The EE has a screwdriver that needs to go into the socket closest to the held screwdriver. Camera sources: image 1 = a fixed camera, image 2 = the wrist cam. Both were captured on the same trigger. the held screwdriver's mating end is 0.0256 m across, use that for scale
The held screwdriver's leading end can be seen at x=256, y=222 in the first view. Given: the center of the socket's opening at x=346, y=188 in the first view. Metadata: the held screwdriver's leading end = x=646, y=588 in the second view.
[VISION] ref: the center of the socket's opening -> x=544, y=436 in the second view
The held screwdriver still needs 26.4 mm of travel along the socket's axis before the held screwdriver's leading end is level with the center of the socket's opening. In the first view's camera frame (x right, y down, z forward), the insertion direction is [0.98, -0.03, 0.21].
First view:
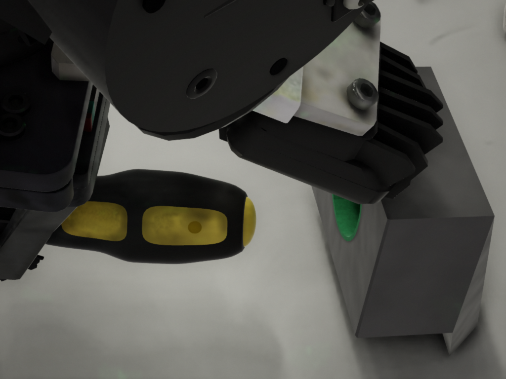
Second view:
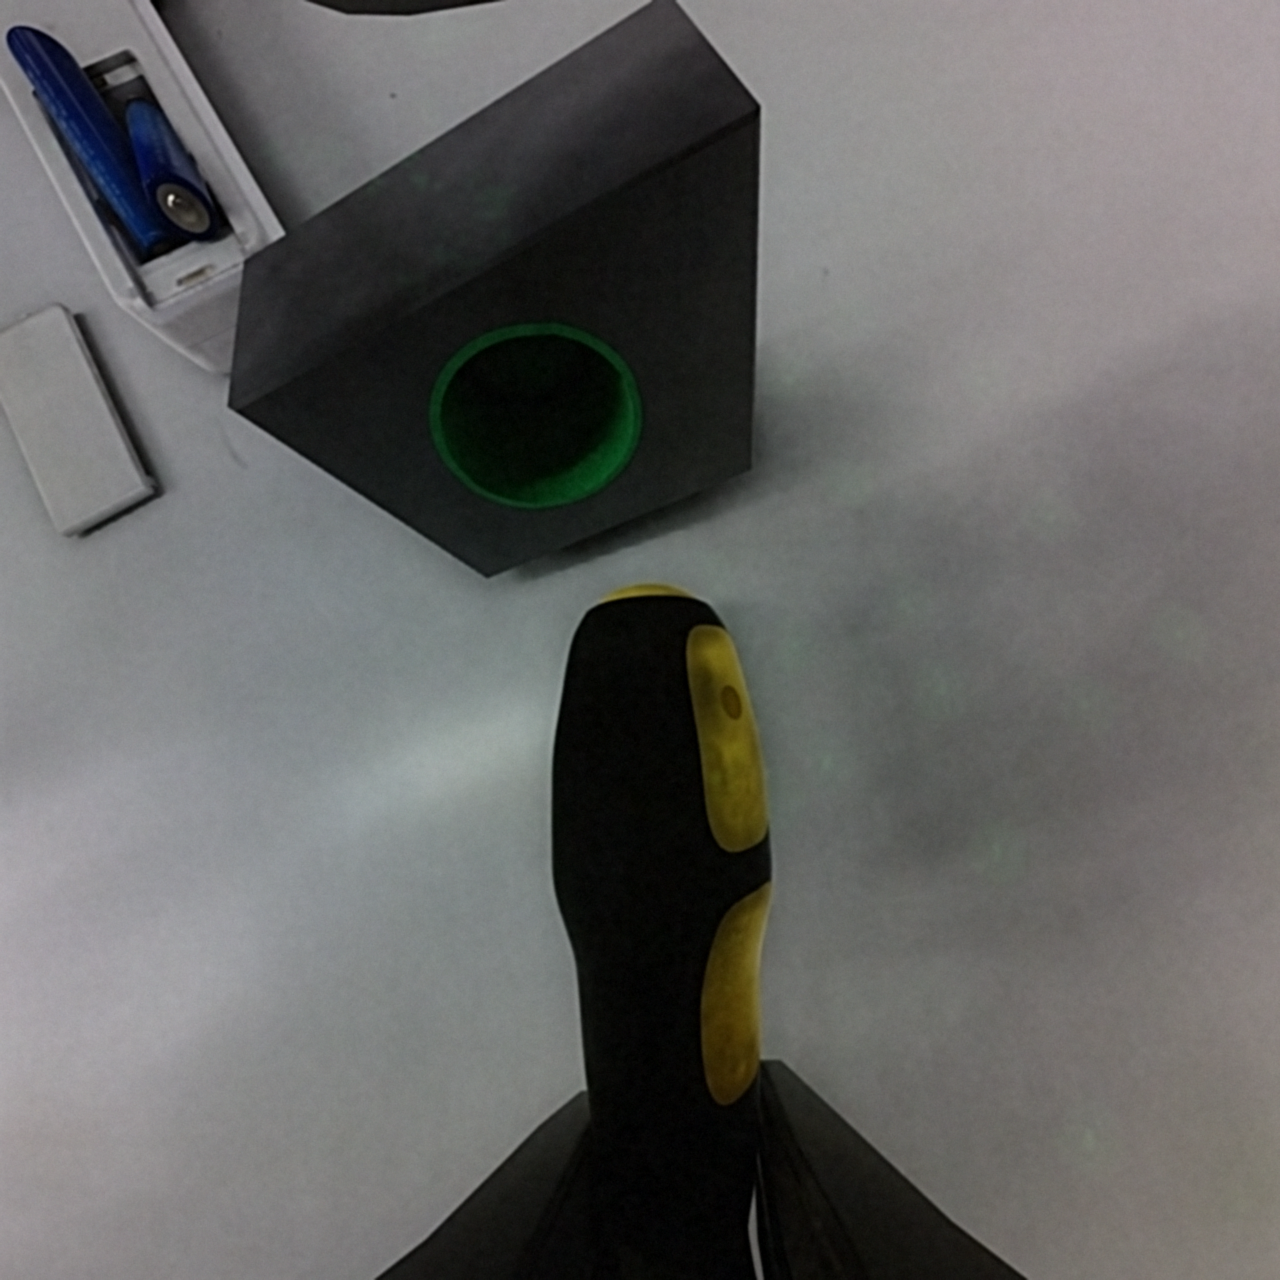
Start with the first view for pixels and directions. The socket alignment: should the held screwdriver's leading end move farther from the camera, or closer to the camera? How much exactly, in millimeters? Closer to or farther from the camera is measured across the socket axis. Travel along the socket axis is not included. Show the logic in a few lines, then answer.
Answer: The first view: leading end at x=256, y=222, socket at x=346, y=188
The second view: leading end at x=646, y=588, socket at x=544, y=436
Let g be the gap along the axis, d the offset away from the first view's camera, and s the offset downward in the first view
s ≈ 8.6 mm
In the first view it looks 24.9 mm out along the axis: 0.96 g + 0.28 d = 24.9
In the second view it looks 8.3 mm across the axis (right is positive): -0.47 d + 0.88 s = 8.3
Solving: g = 26.4 mm, d = -1.6 mm
Final answer: 1.6 mm farther

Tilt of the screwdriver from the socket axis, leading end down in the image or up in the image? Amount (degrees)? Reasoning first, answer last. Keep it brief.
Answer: Leading end at x=256, y=222
30 mm back along its center line: x=147, y=216
If it were straight, that would be at x=147, y=226
The difference has a component of 9.6 px up in the image
At about 3.67 px/mm, that's 9.6 / 3.67 = 2.6 mm
Its rear end leans asin(2.6 / 30) = 5° that way, so its leading end points down in the image
Final answer: 5° down

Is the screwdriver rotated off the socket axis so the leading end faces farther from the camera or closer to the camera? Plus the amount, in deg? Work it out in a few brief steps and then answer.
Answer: If it were straight, the screwdriver would be seen about 78° from end-on
It's seen about 94° from end-on
Its rear end leans 94 - 78 = 16° farther from the camera, so its leading end points closer to the camera
Final answer: 16° closer

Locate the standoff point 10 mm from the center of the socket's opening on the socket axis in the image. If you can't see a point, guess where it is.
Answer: x=311, y=189

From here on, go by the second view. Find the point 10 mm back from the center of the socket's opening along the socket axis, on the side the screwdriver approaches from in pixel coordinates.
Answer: x=557, y=489

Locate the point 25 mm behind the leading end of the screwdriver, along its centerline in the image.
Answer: x=657, y=783

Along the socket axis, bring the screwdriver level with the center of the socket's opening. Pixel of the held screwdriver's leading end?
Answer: x=600, y=441

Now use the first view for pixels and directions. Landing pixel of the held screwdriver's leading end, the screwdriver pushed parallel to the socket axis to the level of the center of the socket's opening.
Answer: x=348, y=219

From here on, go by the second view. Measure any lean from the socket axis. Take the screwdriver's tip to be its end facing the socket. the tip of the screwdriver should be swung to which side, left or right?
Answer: left

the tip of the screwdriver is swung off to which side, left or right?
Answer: right
